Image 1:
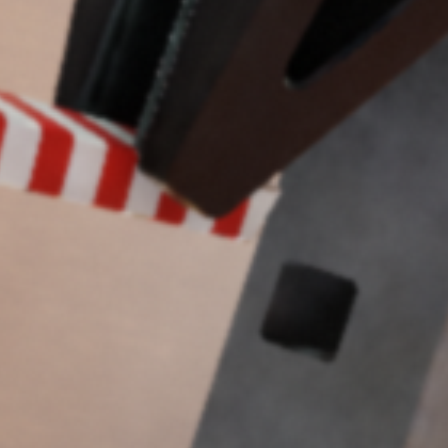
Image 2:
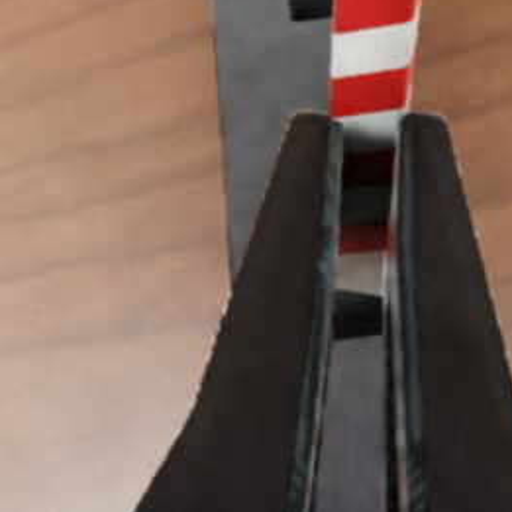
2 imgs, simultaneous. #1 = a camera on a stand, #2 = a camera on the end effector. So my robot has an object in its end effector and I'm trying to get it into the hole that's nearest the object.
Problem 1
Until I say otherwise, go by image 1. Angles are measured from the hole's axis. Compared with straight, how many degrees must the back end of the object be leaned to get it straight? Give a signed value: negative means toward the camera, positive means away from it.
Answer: -6°

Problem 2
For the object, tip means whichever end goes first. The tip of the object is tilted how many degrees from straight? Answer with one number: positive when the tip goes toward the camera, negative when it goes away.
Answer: +6°

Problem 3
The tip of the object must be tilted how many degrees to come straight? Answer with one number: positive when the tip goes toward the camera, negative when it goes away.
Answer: -6°

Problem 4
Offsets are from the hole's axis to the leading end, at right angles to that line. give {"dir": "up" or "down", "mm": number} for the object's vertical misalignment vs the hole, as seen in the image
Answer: {"dir": "up", "mm": 9.7}

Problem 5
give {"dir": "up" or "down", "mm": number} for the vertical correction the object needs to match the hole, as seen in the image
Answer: {"dir": "down", "mm": 9.7}

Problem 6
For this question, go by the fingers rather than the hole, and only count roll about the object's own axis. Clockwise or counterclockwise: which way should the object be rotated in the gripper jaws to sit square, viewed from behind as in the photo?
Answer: Counterclockwise

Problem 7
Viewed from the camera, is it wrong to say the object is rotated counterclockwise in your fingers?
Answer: Yes

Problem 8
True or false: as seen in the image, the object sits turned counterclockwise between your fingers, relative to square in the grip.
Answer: False

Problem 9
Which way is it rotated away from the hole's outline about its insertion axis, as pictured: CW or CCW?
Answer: CW

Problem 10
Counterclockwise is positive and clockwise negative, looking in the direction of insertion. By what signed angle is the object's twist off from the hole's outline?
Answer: -16°

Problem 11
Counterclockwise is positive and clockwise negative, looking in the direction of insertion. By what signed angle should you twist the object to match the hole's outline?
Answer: +16°
